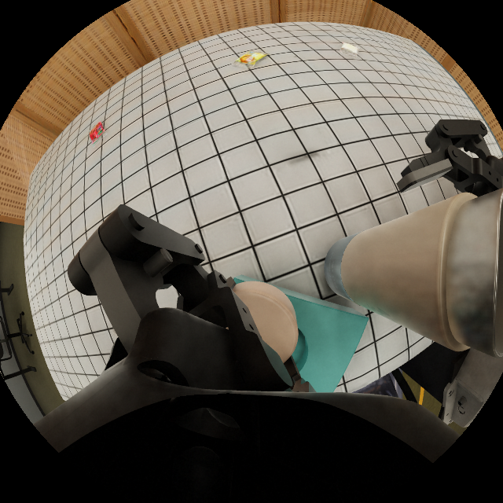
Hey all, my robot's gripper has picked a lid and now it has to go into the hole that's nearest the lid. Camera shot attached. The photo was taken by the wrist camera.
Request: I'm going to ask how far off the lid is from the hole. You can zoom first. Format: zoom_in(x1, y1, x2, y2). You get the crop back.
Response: zoom_in(130, 160, 360, 390)
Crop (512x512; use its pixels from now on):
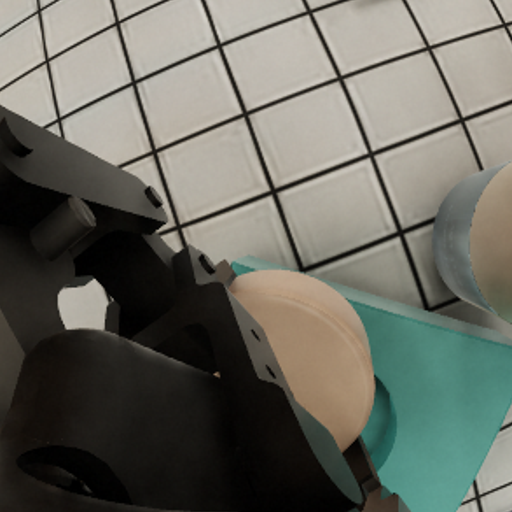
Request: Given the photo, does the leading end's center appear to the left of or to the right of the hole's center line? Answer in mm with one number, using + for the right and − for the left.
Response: -15.6
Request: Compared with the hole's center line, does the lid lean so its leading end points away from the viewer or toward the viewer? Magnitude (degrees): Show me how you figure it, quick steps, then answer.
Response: Leading end at [276, 358]
10 mm back along its center line: [272, 370]
If it were straight, that would be at [273, 367]
The difference has a component of 4.0 px away from the viewer
At about 2.87 px/mm, that's 4.0 / 2.87 = 1.4 mm
Its back end leans asin(1.4 / 10) = 8° that way, so its leading end points toward the viewer
Answer: Toward, 8°
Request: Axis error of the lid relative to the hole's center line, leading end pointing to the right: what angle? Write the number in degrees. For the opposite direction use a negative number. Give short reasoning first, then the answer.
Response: Leading end at [276, 358]
10 mm back along its center line: [272, 370]
If it were straight, that would be at [273, 367]
The difference has a component of 1.0 px to the left
At about 3.1 px/mm, that's 1.0 / 3.1 = 0.3 mm
Its back end leans asin(0.3 / 10) = 2° that way, so its leading end points to the right
Answer: +2
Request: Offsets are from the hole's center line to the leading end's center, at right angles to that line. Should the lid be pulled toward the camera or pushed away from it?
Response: pushed
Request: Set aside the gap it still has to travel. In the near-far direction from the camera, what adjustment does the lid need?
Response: Move it farther from the camera.
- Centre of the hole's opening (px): [309, 431]
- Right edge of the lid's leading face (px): [368, 370]
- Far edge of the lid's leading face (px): [267, 431]
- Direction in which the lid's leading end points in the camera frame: [0.15, -0.08, 0.99]
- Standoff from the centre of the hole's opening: 8.8 mm
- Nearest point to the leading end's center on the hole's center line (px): [308, 442]
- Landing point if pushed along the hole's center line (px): [279, 351]
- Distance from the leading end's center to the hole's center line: 35.1 mm
